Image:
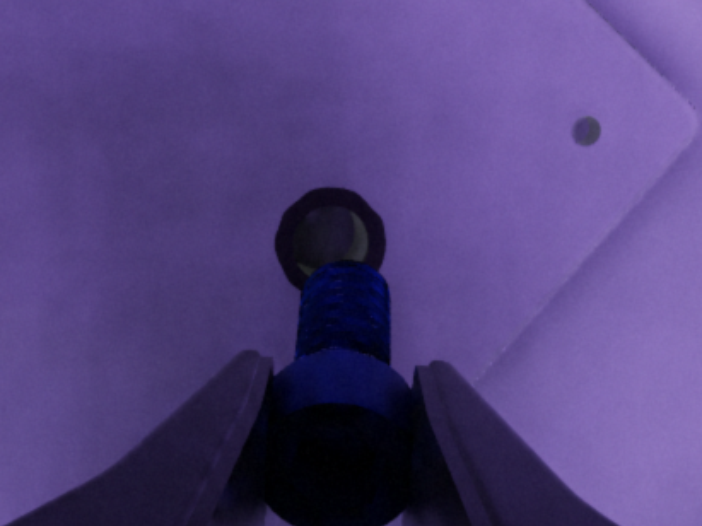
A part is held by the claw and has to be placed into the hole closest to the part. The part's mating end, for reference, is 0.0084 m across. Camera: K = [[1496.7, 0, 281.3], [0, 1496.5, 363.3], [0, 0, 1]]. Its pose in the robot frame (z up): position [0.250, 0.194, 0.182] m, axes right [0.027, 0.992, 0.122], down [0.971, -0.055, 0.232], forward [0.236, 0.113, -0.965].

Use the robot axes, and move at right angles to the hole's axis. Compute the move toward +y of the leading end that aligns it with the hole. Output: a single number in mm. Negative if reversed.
4
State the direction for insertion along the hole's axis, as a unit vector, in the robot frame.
[0.00, 0.00, -1.00]
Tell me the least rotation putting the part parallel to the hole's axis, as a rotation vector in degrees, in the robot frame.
[-11, -18, 0]
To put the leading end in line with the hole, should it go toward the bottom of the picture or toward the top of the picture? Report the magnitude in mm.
0 mm
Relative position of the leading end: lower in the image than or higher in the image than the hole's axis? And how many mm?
0 mm
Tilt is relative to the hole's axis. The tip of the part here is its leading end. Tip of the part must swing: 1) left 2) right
1
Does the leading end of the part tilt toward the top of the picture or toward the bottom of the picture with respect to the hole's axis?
up
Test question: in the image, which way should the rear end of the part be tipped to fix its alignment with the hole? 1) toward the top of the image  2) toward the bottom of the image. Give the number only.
1
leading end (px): (345,296)
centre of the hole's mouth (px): (330,244)
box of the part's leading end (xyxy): [301, 256, 390, 335]
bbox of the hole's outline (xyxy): [292, 206, 368, 282]
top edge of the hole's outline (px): (331,205)
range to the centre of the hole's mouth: 17.1 cm
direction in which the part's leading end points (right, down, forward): [0.06, -0.52, 0.85]
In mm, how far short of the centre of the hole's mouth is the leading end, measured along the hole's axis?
Can't tell exactly from nearly end-on: roughly 24 to 42 mm. A look from the side would settle it.
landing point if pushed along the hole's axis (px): (299,243)
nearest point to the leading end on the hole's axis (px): (383,297)
